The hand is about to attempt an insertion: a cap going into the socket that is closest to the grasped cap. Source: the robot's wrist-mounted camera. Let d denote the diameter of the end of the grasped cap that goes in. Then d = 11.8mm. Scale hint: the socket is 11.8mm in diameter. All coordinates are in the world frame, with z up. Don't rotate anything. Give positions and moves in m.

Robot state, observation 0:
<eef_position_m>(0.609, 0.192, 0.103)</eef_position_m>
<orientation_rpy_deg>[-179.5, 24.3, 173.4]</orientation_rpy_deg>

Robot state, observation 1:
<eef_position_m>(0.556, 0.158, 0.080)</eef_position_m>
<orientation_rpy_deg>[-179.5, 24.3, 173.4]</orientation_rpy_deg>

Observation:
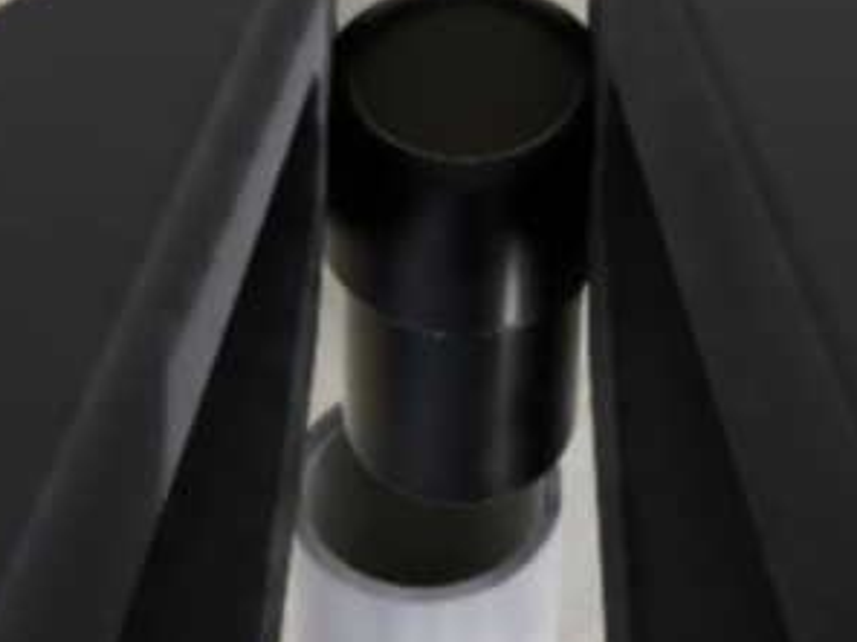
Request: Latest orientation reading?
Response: [-179.5, 24.3, 173.4]

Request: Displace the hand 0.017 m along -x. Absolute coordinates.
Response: (0.539, 0.158, 0.080)

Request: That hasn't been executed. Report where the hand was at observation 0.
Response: (0.609, 0.192, 0.103)
